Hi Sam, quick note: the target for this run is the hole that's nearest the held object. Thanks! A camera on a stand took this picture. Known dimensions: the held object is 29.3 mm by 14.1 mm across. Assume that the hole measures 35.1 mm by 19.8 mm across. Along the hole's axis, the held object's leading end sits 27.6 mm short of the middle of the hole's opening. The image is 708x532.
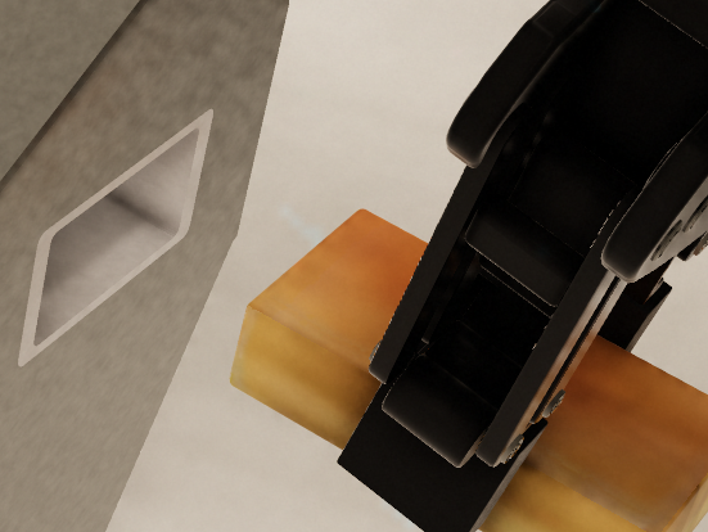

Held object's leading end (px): (294, 292)
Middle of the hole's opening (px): (118, 234)
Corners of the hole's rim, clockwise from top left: (51, 235), (200, 124), (178, 234), (32, 349)
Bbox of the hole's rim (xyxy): [32, 124, 200, 349]
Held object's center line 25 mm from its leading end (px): (455, 383)
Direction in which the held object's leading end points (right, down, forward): [-0.82, -0.44, 0.35]
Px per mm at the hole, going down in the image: 7.3
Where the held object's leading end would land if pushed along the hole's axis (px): (124, 198)
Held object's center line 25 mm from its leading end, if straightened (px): (456, 382)

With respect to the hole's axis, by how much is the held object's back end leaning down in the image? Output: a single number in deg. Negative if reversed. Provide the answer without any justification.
0

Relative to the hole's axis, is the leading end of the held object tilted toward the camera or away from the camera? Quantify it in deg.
0°

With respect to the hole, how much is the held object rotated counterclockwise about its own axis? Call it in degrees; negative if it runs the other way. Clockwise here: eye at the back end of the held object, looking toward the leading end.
0

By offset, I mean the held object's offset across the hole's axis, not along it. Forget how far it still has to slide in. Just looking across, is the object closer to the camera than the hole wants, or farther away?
closer

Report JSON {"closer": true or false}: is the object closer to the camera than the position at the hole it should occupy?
{"closer": true}
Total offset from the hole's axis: 6.5 mm
